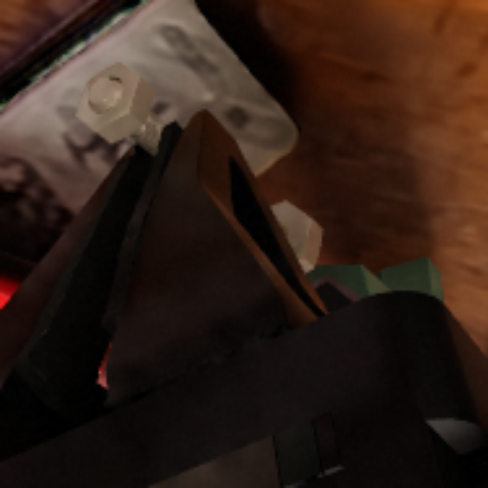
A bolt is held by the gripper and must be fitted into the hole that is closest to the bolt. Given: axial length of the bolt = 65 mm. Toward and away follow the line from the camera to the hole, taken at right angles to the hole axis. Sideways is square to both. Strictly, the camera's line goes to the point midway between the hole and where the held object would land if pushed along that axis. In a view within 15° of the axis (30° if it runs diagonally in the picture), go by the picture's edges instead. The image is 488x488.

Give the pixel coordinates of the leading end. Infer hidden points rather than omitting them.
x=289, y=248
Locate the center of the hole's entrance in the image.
x=318, y=318
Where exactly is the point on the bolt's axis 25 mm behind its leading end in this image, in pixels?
x=229, y=198
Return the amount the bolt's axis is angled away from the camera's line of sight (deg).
36.4
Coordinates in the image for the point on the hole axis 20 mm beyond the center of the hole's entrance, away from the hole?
x=268, y=281
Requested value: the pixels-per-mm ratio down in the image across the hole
4.5
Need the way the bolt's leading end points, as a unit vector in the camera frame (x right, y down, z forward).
[0.49, 0.44, 0.75]
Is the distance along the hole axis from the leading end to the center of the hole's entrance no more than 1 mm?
No
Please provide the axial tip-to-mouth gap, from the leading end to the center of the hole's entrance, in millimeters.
21.9
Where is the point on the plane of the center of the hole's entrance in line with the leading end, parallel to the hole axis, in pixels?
x=342, y=291
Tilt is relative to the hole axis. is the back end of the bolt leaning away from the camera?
no
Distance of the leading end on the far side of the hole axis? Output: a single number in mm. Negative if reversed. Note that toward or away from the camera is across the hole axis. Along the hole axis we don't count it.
-0.6
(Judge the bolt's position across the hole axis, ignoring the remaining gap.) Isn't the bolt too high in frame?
Yes
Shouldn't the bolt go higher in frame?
No
